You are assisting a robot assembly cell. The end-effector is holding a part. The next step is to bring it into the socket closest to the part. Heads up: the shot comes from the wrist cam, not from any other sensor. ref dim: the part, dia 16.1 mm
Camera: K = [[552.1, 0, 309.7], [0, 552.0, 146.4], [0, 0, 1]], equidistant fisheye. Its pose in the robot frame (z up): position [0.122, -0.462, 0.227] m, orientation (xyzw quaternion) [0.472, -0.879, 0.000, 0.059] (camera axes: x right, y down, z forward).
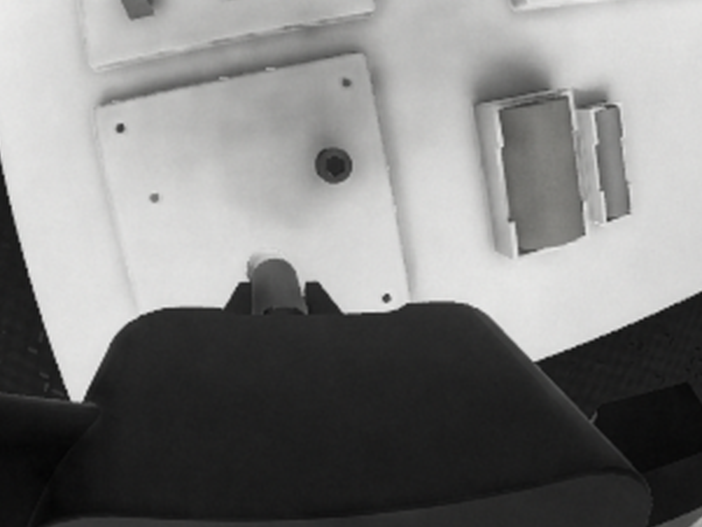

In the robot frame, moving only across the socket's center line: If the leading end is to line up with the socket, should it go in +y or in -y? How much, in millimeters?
+y, 3 mm
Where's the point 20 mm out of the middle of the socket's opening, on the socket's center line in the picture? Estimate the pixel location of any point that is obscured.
(269, 284)
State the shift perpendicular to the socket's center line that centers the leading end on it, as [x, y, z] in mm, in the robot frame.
[-1.8, 3.3, 0.0]
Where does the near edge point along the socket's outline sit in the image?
(265, 249)
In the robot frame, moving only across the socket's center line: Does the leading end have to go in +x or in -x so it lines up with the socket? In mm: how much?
-x, 2 mm
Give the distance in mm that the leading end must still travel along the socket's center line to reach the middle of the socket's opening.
Hard to tell from this far: about 12 to 35 mm. A closer look would help.
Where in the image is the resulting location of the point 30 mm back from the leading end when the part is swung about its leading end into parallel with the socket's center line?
(278, 308)
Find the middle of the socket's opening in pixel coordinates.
(267, 269)
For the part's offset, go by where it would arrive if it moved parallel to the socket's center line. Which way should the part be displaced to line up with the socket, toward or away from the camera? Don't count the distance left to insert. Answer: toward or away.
away
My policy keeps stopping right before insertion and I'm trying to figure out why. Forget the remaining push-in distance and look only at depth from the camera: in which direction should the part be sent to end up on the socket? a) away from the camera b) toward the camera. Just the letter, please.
a
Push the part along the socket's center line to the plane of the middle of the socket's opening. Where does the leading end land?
(272, 261)
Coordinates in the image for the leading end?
(274, 279)
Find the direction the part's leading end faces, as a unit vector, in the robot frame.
[0.00, 0.00, -1.00]
